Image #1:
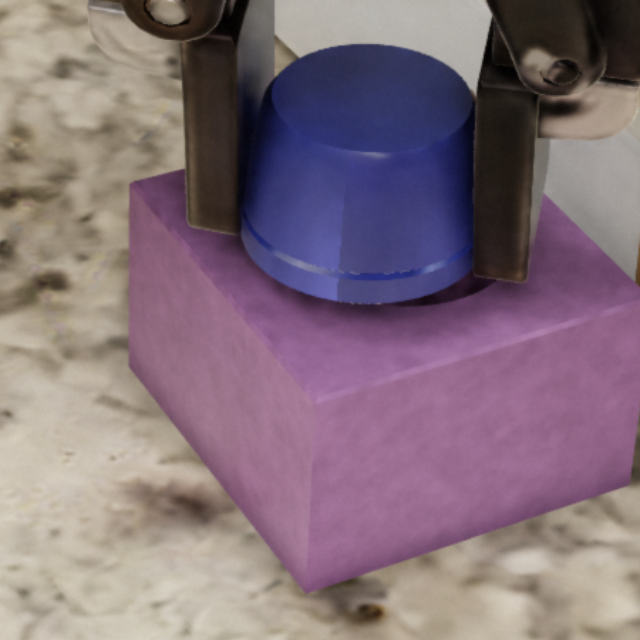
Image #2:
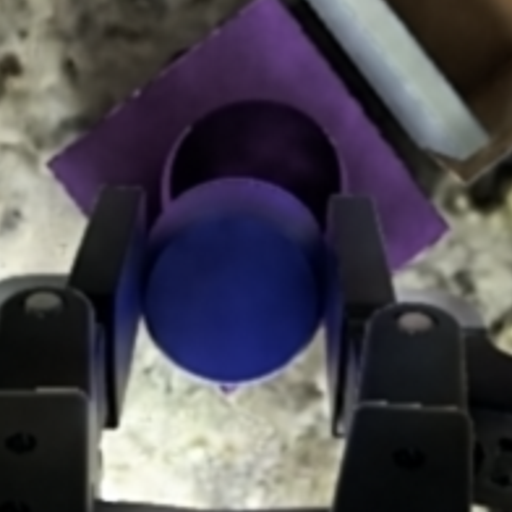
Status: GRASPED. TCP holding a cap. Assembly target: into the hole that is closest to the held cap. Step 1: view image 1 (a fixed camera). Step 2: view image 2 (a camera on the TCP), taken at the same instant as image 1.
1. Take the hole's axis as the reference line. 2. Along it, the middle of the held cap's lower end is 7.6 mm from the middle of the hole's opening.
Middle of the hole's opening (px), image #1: (397, 234)
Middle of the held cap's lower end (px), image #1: (363, 236)
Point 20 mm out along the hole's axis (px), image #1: (405, 108)
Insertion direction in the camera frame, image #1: [-0.08, 0.80, 0.60]
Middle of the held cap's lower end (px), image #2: (235, 270)
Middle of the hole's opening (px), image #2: (254, 192)
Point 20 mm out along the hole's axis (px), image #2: (253, 209)
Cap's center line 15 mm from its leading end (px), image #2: (232, 291)
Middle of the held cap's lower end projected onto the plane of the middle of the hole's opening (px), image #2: (236, 261)
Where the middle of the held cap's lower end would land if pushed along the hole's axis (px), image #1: (360, 284)
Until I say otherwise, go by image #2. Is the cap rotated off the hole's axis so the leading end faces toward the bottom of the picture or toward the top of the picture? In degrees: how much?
1° up
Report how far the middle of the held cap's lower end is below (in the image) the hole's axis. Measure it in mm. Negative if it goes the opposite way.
12.2
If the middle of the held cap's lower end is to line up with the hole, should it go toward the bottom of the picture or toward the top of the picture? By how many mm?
12.2 mm up
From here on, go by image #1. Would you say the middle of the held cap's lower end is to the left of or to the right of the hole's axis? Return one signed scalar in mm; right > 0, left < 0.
-4.4
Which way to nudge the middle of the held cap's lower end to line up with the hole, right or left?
Right
